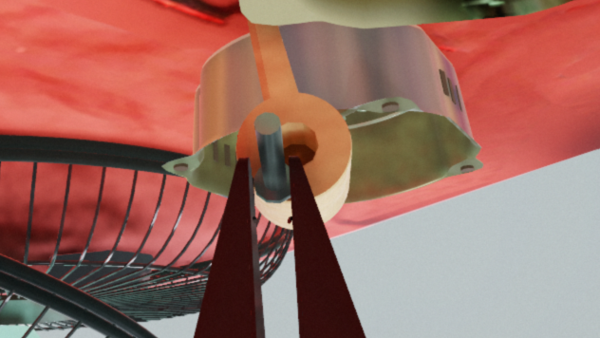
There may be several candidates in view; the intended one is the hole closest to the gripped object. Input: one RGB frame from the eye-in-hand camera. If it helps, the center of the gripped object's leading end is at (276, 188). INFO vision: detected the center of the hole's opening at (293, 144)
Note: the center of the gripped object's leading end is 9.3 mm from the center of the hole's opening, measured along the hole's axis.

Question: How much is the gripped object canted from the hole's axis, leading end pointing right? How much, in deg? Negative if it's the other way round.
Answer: -3

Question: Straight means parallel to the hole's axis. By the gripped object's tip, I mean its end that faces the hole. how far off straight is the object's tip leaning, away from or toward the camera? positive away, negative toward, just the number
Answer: -10°

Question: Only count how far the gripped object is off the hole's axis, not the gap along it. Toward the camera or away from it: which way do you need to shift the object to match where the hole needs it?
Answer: Away

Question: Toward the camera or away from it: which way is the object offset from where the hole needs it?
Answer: Toward

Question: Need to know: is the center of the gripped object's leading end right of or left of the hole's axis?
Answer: left

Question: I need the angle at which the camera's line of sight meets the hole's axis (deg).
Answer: 20

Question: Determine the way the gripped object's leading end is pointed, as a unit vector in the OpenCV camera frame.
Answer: [0.04, 0.60, 0.80]

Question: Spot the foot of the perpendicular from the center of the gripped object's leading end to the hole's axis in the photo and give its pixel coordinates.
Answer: (290, 123)

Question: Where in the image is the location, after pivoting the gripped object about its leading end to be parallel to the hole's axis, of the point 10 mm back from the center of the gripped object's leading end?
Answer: (270, 167)
